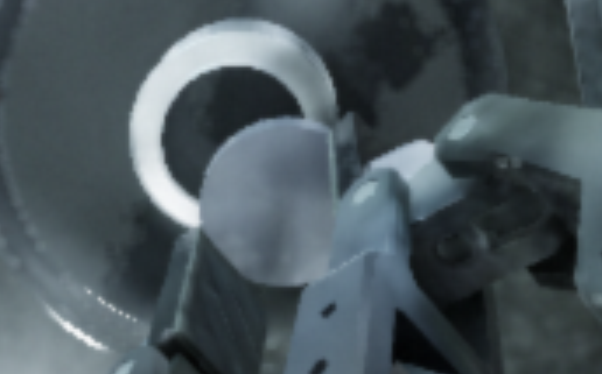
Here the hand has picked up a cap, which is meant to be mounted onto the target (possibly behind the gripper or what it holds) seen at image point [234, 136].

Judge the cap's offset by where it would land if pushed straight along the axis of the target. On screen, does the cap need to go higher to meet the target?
Yes
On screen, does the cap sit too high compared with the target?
No
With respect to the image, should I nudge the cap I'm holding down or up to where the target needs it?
up
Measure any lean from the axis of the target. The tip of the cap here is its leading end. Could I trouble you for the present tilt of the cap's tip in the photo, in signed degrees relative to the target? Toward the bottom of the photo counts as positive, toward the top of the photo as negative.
-10°
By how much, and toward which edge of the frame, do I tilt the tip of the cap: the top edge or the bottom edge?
10° toward the bottom edge
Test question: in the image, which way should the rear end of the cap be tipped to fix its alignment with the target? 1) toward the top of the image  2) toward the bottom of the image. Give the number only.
1
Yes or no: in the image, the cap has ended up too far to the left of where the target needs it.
No
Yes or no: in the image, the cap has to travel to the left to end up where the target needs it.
Yes
